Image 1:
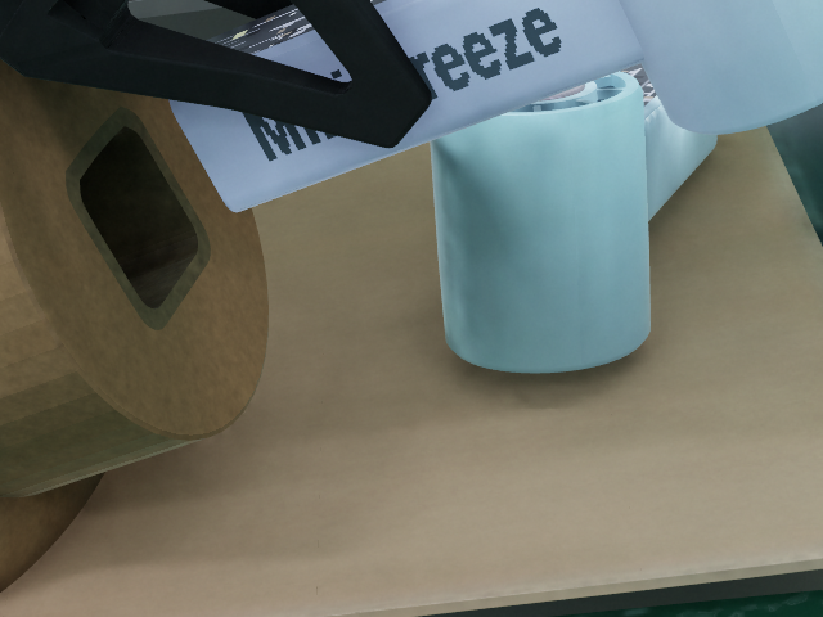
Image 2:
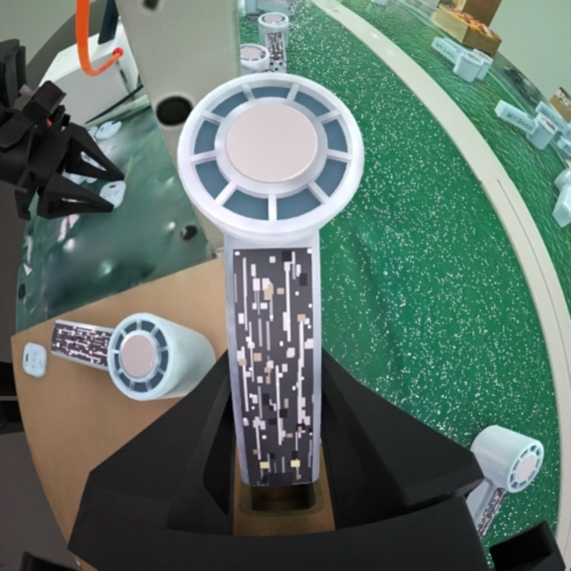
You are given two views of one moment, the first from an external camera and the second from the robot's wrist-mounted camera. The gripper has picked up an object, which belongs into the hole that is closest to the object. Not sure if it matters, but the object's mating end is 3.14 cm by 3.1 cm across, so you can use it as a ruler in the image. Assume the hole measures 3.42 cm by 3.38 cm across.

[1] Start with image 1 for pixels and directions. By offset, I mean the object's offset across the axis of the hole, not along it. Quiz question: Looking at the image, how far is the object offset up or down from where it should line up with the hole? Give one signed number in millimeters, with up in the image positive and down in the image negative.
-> +11.7 mm

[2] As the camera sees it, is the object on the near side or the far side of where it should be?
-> the near side

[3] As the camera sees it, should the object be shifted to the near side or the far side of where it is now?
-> the far side
